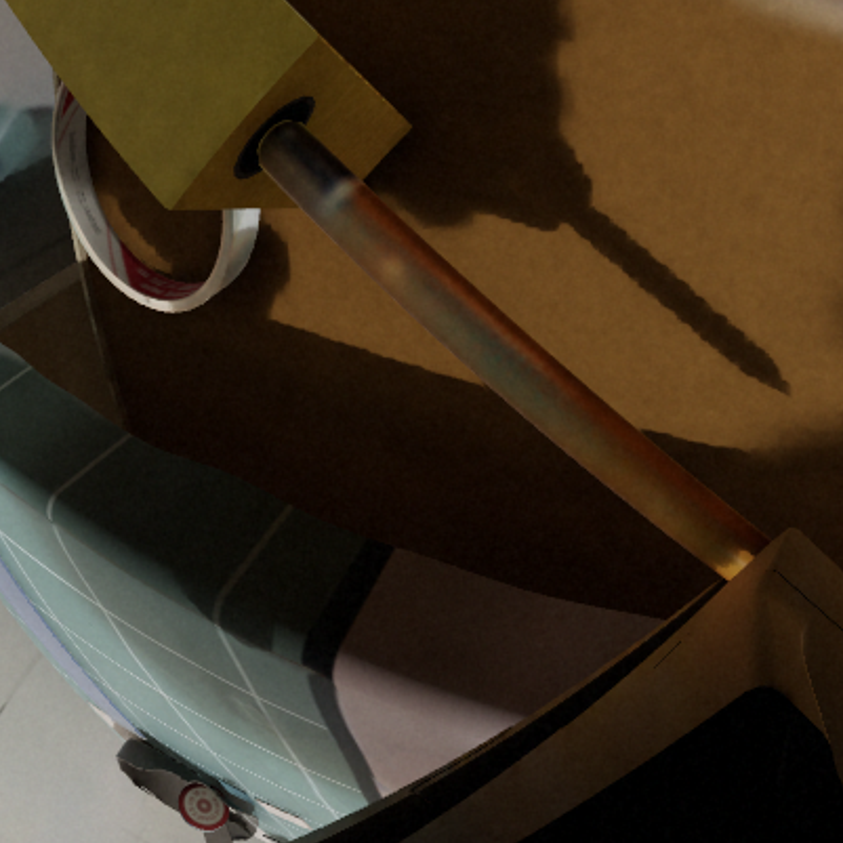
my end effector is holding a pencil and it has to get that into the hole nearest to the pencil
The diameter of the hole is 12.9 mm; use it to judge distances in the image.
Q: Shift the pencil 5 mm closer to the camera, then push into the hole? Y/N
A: No. That move goes the wrong way. Tilt the pencil's tail end 9.0° farther from the camera, pivoting on its leading end. Move the pencil 5 mm farther from the camera. Then guide it straight in.
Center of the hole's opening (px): (274, 138)
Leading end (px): (273, 137)
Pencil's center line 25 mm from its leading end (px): (410, 270)
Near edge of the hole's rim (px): (263, 126)
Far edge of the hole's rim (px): (284, 148)
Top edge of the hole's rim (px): (309, 103)
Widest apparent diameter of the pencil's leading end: 58 px
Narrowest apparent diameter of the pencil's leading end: 26 px
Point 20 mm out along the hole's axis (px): (377, 241)
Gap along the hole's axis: 1 mm
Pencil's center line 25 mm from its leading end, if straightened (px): (411, 274)
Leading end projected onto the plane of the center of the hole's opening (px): (266, 129)
